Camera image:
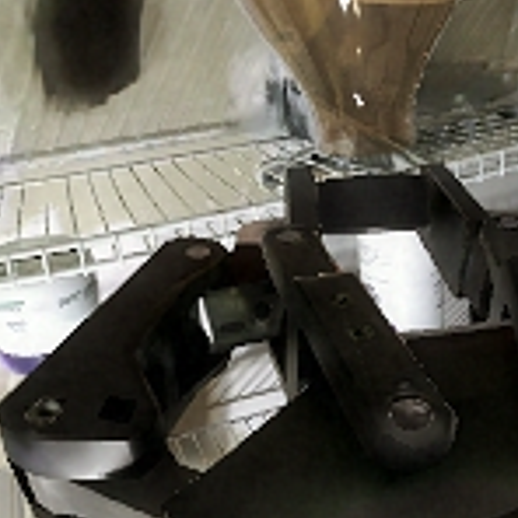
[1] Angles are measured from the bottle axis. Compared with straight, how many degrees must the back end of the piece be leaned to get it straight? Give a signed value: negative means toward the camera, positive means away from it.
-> +20°
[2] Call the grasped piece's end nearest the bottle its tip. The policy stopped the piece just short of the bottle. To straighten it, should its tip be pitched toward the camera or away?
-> Its tip should be pitched toward the camera.
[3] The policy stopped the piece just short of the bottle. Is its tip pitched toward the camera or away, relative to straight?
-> Its tip is pitched away from the camera.
